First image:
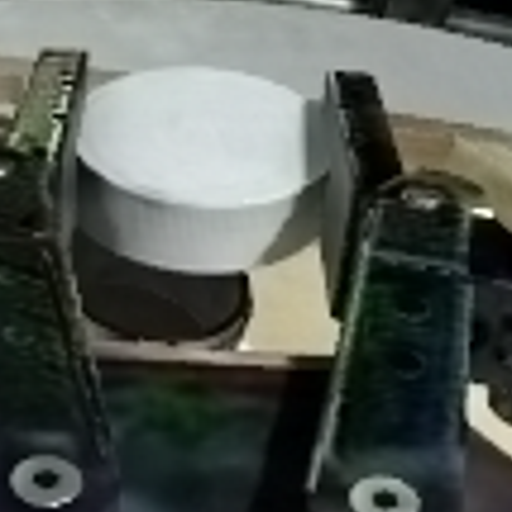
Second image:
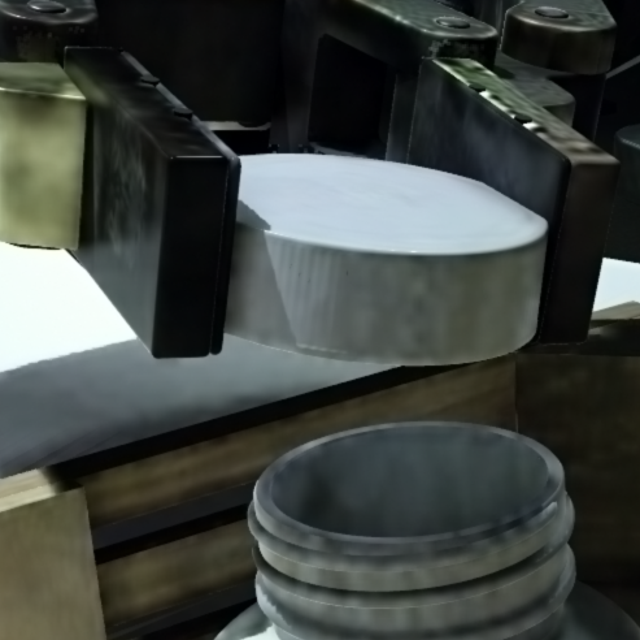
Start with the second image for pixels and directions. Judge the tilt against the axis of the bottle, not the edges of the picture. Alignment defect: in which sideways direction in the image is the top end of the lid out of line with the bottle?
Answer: Right

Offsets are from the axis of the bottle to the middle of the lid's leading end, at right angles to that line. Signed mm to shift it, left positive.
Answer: -4.8 mm

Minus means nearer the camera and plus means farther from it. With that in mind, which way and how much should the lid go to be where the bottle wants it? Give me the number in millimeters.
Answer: -2.6 mm
